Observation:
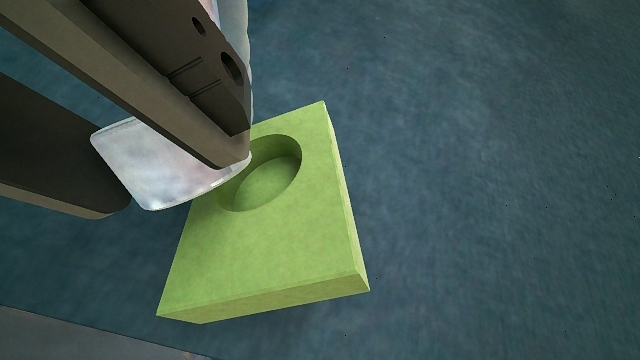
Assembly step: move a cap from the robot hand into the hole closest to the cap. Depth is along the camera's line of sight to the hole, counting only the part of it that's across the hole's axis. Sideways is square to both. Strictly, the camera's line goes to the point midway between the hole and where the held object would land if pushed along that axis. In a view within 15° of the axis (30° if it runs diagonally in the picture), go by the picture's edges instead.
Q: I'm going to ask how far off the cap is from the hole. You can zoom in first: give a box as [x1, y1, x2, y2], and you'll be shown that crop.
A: [20, 60, 320, 360]
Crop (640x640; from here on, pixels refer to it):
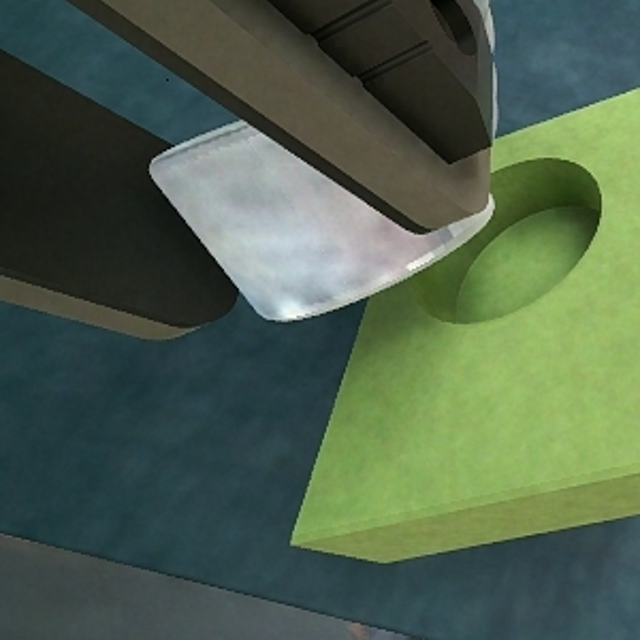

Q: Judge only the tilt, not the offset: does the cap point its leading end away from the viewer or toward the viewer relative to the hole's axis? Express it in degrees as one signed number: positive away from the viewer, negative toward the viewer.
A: -20

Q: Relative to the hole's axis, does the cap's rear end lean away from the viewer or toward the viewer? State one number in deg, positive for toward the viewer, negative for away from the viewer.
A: -20

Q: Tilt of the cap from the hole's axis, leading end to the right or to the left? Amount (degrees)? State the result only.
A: left, 15°

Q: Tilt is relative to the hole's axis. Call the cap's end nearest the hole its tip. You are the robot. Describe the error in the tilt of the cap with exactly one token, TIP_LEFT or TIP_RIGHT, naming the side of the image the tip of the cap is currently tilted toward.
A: TIP_LEFT

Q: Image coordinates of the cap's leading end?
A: [390, 256]

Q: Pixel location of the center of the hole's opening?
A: [503, 231]

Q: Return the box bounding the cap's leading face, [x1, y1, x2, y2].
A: [266, 204, 498, 326]

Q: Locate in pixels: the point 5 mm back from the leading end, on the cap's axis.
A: [371, 225]

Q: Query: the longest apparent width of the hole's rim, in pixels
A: 217 px

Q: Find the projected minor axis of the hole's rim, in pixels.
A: 131 px

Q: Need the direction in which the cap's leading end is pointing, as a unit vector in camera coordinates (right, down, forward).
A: [0.32, 0.86, 0.40]

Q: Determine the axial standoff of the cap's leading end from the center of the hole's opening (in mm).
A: 8.7 mm

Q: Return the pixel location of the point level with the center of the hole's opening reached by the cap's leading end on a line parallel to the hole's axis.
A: [428, 289]

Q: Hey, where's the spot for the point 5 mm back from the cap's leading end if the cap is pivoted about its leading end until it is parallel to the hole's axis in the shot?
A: [364, 234]

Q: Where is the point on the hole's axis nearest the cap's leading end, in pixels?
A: [473, 194]
